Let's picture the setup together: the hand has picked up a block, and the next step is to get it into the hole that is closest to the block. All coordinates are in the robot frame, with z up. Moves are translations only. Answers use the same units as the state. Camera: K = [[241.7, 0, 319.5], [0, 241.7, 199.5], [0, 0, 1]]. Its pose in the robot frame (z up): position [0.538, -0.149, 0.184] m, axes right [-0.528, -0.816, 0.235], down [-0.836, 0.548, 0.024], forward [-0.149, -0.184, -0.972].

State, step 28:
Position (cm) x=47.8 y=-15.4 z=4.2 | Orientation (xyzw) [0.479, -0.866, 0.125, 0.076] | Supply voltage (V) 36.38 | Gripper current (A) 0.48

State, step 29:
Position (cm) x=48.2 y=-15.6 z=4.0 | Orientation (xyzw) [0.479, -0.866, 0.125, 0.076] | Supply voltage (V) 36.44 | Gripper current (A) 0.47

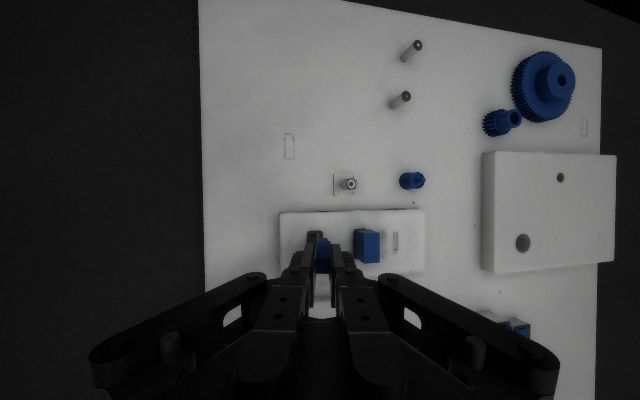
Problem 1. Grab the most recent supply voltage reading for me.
36.44 V

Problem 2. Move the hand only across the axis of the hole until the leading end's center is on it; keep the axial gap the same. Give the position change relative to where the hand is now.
x=0.4 y=0.3 z=0.0

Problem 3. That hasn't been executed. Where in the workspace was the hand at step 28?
x=47.8 y=-15.4 z=4.2

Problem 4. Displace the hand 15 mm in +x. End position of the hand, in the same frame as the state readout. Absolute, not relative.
x=49.7 y=-15.6 z=4.0
